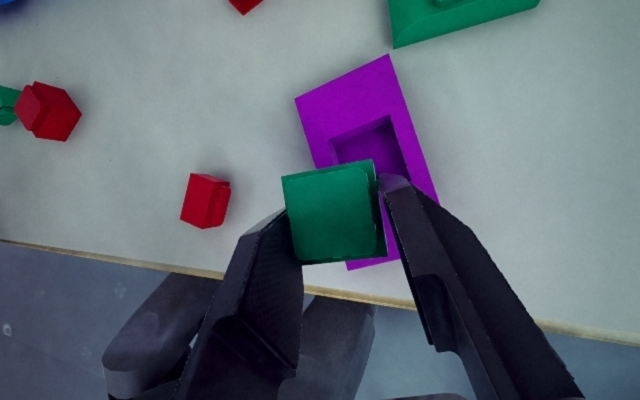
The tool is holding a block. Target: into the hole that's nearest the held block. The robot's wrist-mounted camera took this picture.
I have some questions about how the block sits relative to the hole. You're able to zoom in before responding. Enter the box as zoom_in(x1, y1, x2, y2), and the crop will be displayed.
zoom_in(200, 0, 500, 300)
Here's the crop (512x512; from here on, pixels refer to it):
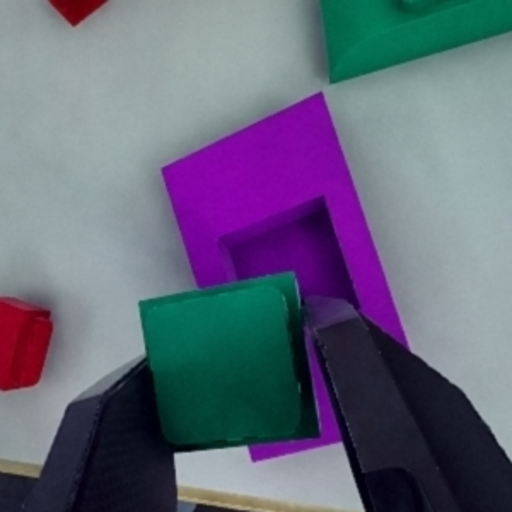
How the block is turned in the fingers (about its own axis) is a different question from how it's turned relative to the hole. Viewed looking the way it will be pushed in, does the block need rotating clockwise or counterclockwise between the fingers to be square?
counterclockwise
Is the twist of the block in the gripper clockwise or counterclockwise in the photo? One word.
clockwise
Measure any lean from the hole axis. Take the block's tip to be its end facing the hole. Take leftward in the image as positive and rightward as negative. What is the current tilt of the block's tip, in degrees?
4.4°
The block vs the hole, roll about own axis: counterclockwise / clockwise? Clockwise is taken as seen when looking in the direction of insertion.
Clockwise
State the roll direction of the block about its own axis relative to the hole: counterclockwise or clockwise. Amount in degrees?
Clockwise, 8.5 deg
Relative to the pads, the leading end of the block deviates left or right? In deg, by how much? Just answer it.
0.0 deg
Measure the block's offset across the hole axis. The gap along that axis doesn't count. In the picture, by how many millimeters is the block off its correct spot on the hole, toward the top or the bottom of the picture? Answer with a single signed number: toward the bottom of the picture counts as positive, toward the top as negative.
+23.0 mm
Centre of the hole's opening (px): [285, 271]
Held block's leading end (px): [240, 361]
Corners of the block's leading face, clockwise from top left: [167, 306], [297, 282], [319, 419], [187, 434]
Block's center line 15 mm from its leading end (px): [228, 365]
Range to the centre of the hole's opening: 12.6 cm
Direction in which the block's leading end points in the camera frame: [0.24, -0.01, 0.97]
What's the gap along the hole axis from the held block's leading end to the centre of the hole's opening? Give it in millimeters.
Hard to tell from nearly end-on: roughly 22 to 35 mm. A look from the side would settle it.
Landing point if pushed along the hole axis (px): [260, 354]
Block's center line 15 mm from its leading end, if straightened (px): [222, 366]
